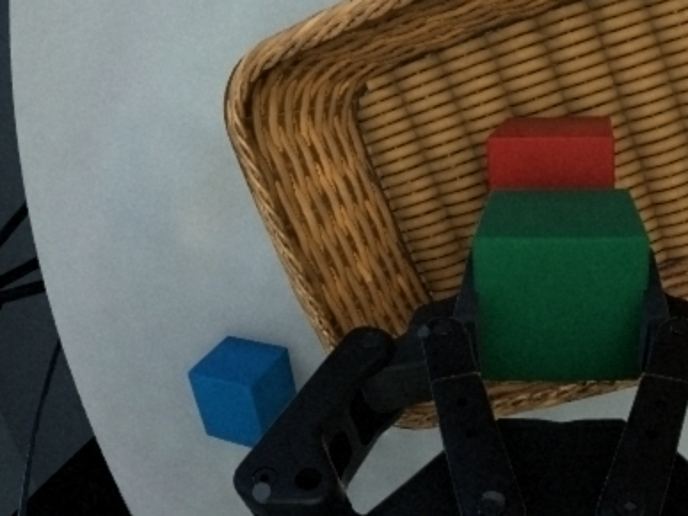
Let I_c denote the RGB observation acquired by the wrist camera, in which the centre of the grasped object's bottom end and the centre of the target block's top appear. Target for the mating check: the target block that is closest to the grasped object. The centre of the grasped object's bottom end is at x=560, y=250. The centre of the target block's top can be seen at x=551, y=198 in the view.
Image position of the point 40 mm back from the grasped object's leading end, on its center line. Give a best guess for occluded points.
x=560, y=300

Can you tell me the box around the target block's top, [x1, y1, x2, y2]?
[484, 135, 614, 257]

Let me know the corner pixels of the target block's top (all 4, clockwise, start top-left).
x=484, y=137, x=614, y=135, x=614, y=257, x=492, y=257

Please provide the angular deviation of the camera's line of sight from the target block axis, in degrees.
18 degrees

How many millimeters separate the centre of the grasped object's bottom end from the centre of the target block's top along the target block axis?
15.7 mm

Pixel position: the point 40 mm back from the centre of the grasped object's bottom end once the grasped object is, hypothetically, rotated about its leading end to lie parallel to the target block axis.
x=552, y=300

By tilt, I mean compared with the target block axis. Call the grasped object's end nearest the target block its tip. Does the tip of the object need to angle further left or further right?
Further right

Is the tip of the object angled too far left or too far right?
Too far left

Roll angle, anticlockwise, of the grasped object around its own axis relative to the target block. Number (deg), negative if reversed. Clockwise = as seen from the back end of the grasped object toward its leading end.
-1

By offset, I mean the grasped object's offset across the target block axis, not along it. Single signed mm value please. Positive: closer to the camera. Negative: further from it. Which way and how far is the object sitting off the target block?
-14.3

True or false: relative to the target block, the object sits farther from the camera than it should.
True

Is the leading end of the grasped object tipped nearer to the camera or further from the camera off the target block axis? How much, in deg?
Further, 1 degree
